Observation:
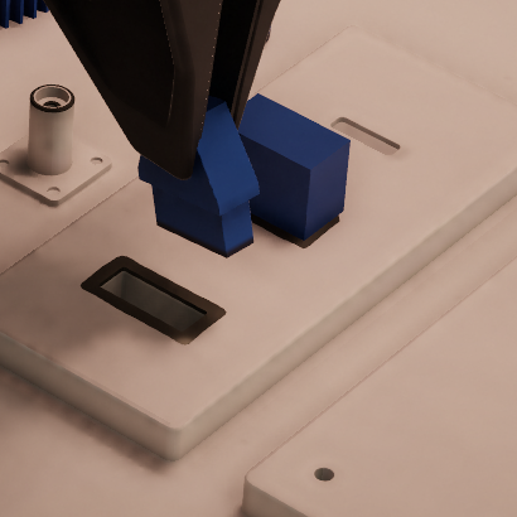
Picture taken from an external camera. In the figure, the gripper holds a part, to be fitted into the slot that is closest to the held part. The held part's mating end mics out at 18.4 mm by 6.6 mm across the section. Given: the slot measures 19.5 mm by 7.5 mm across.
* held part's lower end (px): (205, 233)
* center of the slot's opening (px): (152, 298)
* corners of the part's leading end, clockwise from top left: (156, 225), (184, 210), (254, 242), (226, 258)
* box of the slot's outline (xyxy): [96, 265, 208, 332]
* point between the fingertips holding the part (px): (178, 148)
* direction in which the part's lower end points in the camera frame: [0.14, 0.86, 0.50]
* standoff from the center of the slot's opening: 15.3 mm
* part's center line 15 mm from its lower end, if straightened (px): (210, 165)
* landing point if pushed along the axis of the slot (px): (200, 301)

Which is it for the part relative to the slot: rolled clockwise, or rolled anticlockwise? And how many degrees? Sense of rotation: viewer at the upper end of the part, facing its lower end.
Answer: clockwise, 9.3 deg

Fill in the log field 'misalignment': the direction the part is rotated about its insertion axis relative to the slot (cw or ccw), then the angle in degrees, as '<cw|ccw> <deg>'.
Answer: cw 9.3

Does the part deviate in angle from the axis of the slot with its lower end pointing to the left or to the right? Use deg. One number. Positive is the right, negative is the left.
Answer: 10.2

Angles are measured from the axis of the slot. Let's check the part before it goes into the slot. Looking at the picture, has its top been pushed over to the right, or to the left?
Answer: Left

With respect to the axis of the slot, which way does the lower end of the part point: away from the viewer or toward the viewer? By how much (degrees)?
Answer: toward, 7.3 deg

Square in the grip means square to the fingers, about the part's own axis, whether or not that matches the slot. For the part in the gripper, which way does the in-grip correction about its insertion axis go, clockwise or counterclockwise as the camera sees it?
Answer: counterclockwise

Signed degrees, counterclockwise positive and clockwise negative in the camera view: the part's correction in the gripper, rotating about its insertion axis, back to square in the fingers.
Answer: 9.2°
